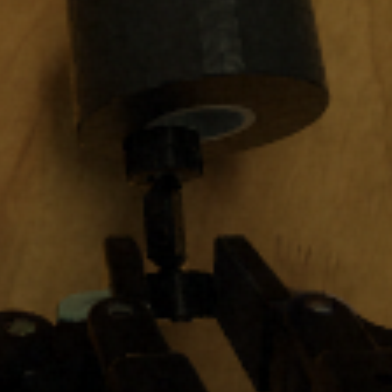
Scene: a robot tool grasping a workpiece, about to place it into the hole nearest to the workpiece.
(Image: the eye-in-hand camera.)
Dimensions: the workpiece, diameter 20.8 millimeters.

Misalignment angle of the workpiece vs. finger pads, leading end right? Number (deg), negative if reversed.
0
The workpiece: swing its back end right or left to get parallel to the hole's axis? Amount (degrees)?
2° right
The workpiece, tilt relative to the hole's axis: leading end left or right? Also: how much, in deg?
2° right
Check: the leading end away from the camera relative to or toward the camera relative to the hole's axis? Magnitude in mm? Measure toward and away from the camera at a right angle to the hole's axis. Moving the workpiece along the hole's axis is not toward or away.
Unclear from this view: probably between 6 mm toward and 7 mm away. I'd look again from closer, or from another side.
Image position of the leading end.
(160, 137)
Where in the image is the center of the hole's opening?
(198, 125)
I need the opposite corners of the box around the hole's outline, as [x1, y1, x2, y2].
[153, 109, 244, 140]
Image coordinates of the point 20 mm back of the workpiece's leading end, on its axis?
(166, 209)
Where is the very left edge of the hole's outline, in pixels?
(153, 131)
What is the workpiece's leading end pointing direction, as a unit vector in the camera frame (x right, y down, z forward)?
[-0.03, -0.96, 0.28]
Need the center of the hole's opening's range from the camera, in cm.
18.1 cm
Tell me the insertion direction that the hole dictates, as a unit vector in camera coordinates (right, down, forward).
[-0.06, -0.96, 0.27]
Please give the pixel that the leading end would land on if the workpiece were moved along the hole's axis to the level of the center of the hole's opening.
(160, 132)
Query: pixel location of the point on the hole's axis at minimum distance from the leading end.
(199, 130)
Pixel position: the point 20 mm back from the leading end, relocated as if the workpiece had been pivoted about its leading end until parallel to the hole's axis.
(168, 209)
